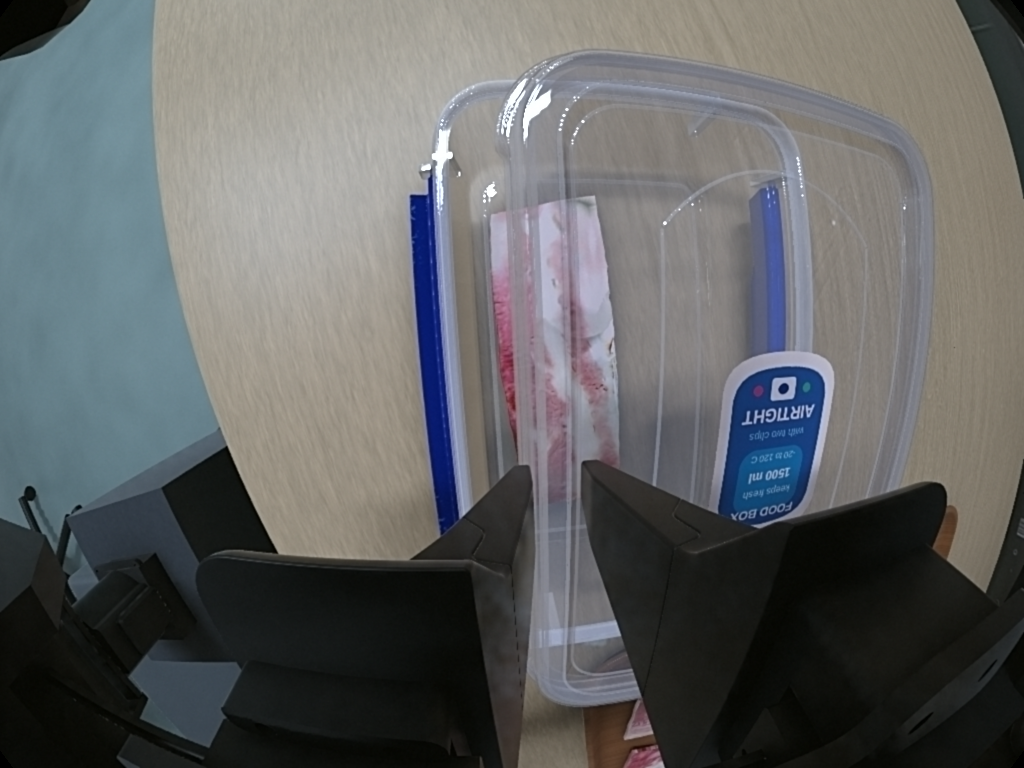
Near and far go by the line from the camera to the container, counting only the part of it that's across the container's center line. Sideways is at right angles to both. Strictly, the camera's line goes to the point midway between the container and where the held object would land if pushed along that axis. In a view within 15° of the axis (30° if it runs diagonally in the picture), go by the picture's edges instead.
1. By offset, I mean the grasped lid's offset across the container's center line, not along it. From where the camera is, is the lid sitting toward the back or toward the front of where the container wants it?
back
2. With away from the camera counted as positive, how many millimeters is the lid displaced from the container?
25.0 mm
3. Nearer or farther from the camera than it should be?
farther
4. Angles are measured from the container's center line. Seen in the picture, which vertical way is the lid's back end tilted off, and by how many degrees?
Down, 5.3°
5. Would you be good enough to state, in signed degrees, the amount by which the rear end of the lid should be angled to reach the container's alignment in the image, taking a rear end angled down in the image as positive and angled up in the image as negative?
-5.3°
